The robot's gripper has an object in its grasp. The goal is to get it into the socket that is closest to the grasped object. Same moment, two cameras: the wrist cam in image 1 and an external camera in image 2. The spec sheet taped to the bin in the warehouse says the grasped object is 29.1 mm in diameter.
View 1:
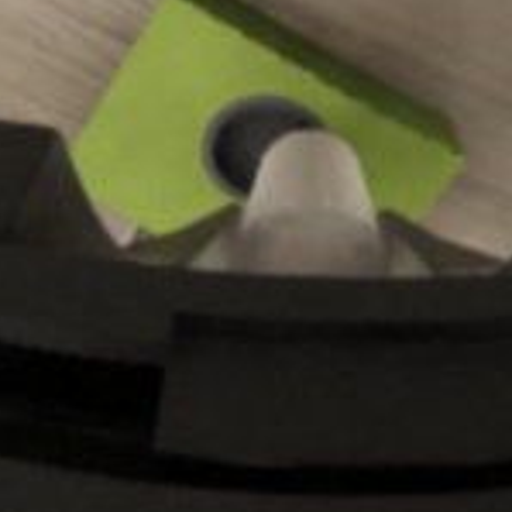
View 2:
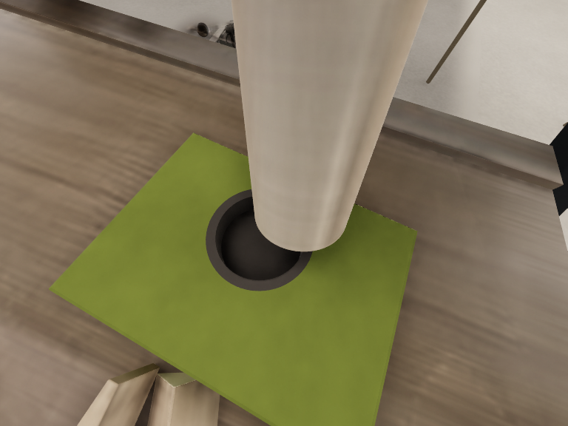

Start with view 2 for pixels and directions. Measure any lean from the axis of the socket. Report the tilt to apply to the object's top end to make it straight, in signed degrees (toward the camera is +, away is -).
+17°
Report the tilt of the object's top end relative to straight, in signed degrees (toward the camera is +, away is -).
-17°
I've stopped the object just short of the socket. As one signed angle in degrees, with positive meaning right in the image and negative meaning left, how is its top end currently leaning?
-4°
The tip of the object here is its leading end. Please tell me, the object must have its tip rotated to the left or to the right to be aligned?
To the left.
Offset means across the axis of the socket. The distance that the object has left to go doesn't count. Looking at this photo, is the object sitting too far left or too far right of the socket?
It's sitting too far right.
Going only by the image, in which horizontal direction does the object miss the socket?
Rightward
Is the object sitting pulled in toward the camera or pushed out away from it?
Pushed out away from the camera, 3.1 mm.
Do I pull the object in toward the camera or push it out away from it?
Pull it in toward the camera, 3.1 mm.
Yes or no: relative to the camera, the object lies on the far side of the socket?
Yes
